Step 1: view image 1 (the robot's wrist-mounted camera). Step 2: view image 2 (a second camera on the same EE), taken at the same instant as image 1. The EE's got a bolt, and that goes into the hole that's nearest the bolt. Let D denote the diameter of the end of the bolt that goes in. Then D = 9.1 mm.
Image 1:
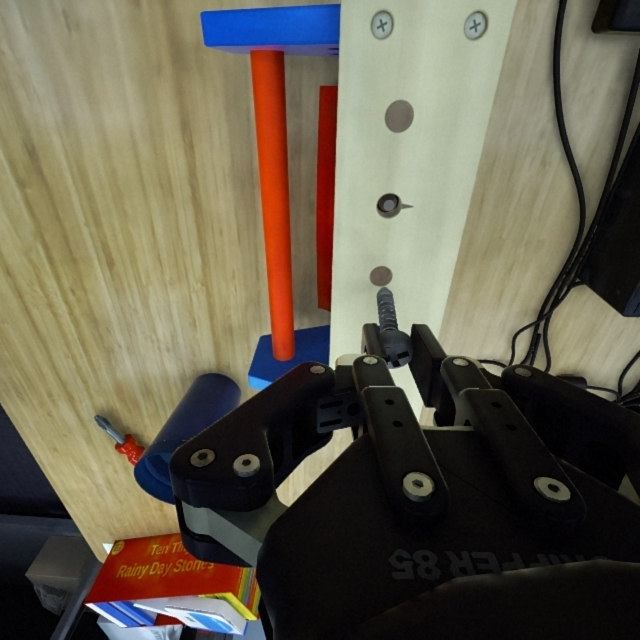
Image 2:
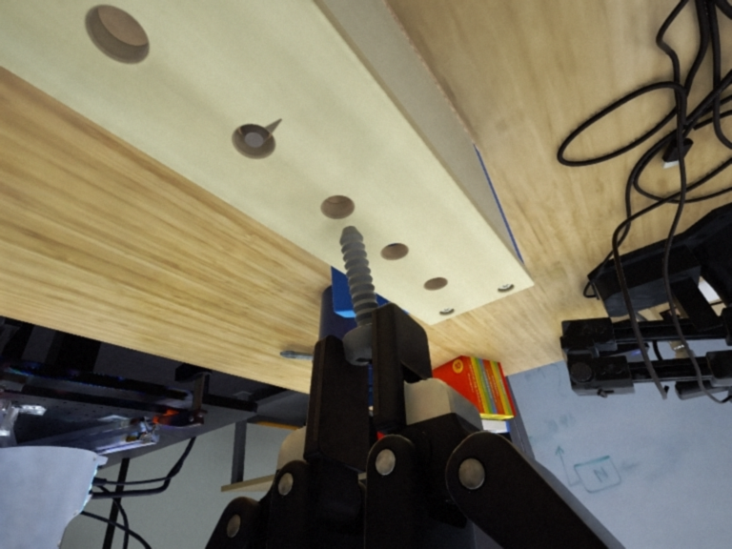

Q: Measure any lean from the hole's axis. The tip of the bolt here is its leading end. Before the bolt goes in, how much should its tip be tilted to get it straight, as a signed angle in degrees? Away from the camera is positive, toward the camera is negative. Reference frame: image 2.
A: +7°
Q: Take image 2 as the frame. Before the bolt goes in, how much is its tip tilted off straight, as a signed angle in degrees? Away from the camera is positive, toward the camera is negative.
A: -7°
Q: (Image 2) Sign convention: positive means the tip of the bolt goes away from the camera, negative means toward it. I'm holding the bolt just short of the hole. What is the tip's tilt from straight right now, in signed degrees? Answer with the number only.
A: -7
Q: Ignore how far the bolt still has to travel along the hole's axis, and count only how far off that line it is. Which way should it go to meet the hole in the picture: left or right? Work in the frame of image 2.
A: Left
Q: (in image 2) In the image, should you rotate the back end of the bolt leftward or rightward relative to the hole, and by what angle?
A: Leftward, 5°
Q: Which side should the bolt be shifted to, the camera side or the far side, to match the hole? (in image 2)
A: The camera side, 2.7 mm.
